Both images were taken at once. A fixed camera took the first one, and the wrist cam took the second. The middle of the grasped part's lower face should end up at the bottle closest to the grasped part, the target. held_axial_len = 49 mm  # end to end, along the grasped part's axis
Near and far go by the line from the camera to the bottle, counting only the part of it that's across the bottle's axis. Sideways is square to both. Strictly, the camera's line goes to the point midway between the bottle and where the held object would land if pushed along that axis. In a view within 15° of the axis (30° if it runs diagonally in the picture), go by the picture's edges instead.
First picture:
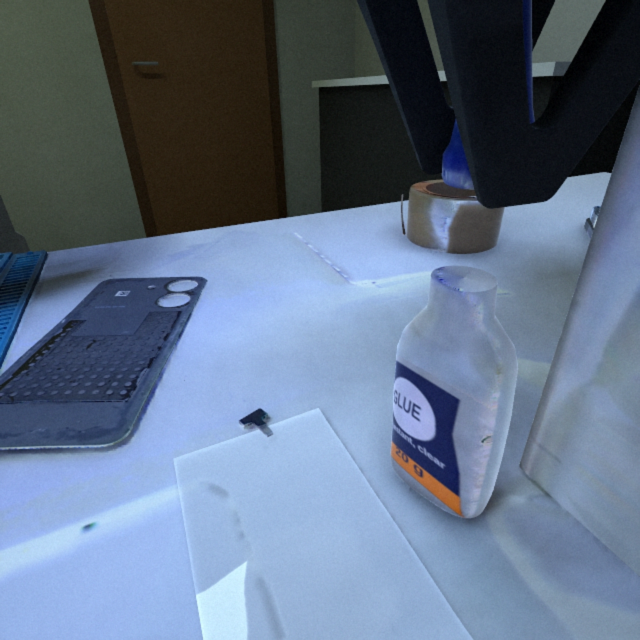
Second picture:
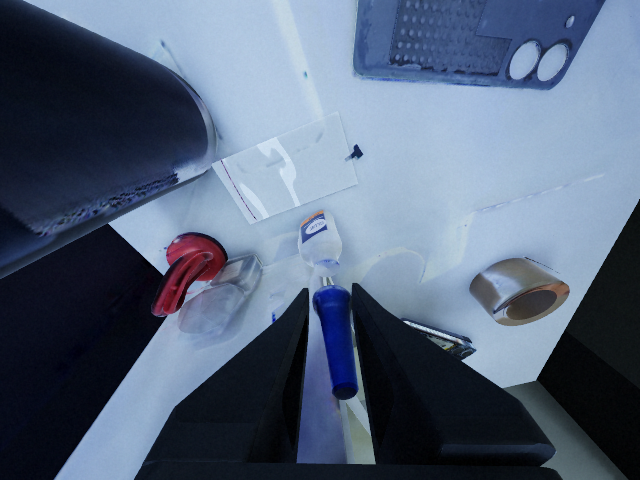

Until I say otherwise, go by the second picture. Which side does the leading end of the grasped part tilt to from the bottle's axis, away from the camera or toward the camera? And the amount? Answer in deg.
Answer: 6.8° away
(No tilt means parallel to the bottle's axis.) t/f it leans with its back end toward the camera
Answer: true
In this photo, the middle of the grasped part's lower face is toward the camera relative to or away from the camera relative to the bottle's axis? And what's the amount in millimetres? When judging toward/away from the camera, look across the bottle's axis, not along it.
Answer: 2.1 mm away
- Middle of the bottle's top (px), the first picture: [463, 277]
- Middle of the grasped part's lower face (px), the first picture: [488, 176]
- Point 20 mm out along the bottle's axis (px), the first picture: [476, 200]
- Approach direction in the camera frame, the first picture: [0.03, 0.87, 0.49]
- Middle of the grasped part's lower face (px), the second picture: [331, 299]
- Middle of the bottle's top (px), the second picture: [327, 268]
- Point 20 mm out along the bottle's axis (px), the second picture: [330, 289]
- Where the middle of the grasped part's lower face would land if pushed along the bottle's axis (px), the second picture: [326, 270]
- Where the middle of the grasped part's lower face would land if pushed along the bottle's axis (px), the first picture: [471, 277]
